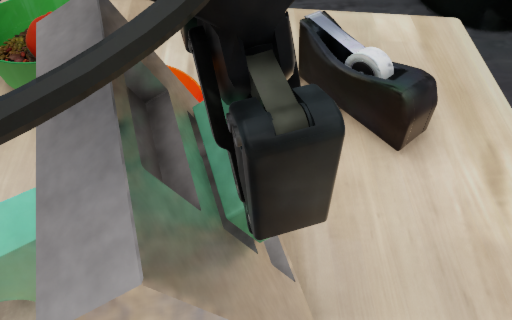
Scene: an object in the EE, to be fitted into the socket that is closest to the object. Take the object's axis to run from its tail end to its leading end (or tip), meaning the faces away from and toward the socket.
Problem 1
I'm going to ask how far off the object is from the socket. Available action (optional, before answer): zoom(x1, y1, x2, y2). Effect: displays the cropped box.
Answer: zoom(80, 0, 390, 310)
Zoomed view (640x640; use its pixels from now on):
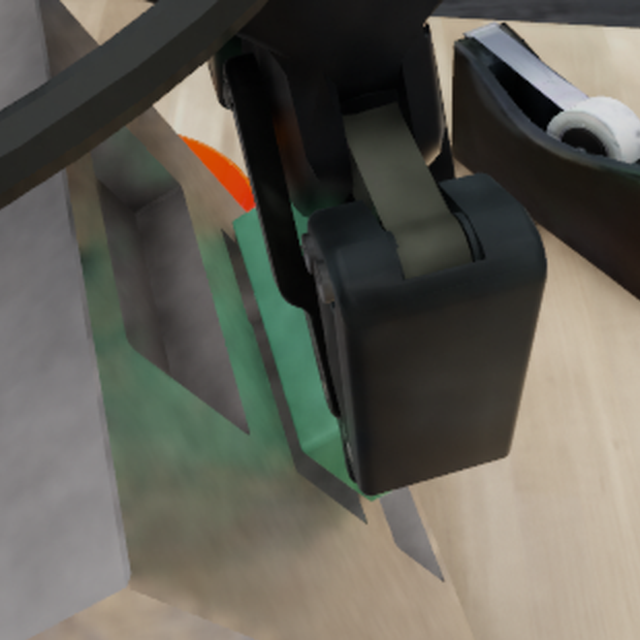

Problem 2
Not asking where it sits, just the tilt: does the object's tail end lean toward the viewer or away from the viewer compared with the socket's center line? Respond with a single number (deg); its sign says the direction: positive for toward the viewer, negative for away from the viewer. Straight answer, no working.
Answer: 1

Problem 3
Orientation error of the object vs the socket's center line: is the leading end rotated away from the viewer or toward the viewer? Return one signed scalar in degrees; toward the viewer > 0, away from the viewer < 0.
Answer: -1

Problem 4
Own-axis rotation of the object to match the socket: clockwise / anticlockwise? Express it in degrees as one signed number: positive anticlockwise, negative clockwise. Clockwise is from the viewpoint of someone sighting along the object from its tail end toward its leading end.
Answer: -1

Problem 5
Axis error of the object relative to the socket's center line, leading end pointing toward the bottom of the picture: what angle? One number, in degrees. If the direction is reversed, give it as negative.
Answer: 1

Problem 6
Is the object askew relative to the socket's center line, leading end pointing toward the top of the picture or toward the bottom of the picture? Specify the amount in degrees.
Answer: down, 1 deg

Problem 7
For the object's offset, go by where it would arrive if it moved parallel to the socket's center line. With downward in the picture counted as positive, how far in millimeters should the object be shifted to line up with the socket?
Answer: +2 mm

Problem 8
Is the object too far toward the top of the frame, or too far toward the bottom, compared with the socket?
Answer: Too far toward the top

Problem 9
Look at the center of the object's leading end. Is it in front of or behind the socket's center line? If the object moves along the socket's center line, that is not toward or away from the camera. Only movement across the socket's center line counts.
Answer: behind

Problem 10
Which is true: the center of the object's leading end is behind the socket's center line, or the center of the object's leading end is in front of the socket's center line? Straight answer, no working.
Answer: behind

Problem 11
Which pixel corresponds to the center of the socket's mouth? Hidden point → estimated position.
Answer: (292,371)

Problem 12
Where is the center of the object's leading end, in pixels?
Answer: (298,358)

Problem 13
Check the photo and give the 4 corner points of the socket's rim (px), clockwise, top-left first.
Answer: (219,226), (291,302), (368,526), (293,469)

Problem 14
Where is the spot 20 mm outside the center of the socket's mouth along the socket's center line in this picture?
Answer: (359,334)

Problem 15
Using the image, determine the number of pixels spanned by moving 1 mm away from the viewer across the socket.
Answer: 1.0

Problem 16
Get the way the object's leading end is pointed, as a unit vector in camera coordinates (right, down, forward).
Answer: [-0.86, 0.48, 0.18]

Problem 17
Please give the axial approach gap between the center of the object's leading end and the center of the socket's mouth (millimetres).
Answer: 2 mm

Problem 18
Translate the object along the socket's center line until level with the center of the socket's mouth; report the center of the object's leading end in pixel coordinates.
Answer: (292,362)

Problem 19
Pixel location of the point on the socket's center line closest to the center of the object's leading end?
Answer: (298,368)

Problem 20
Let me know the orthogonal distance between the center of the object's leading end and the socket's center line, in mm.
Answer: 5 mm
